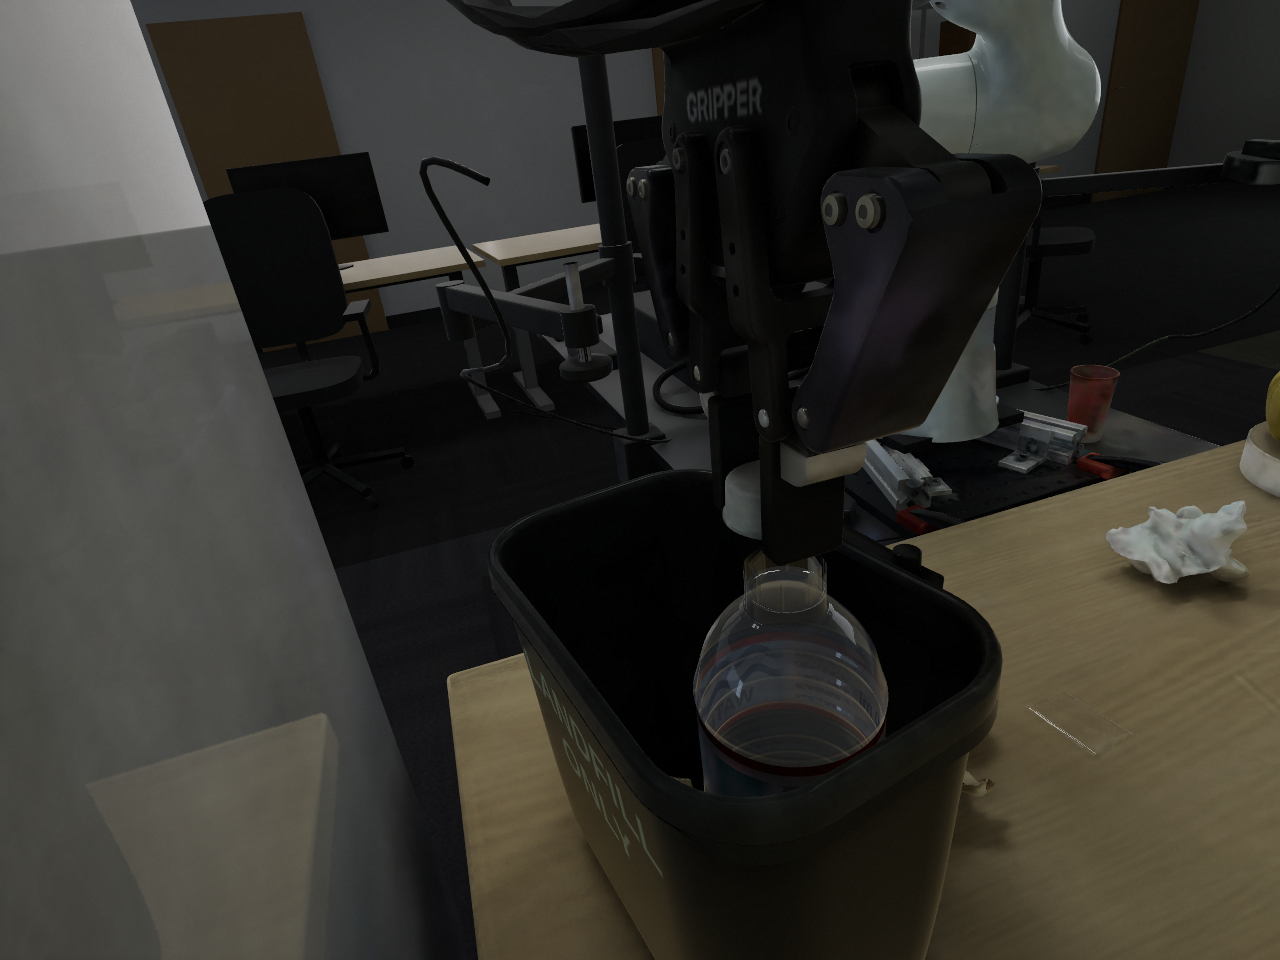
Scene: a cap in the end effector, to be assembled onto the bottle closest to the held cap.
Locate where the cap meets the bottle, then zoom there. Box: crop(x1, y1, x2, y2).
crop(690, 460, 850, 620)
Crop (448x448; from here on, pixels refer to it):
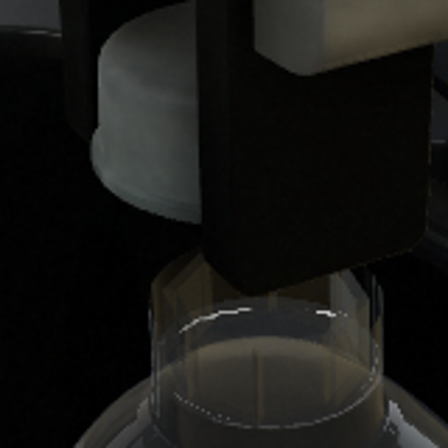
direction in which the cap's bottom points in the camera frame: [0.10, 0.89, 0.44]
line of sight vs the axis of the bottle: 56°
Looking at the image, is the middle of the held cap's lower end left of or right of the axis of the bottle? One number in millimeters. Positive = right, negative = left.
-2.9
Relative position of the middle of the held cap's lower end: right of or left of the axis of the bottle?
left
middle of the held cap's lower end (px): (231, 154)
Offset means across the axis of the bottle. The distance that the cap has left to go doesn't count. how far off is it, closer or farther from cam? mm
closer, 2.7 mm
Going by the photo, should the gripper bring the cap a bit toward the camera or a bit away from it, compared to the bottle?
A bit away from the camera, 2.7 mm.
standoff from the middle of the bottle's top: 19.3 mm
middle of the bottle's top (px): (264, 294)
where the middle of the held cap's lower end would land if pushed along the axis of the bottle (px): (237, 308)
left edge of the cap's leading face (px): (91, 155)
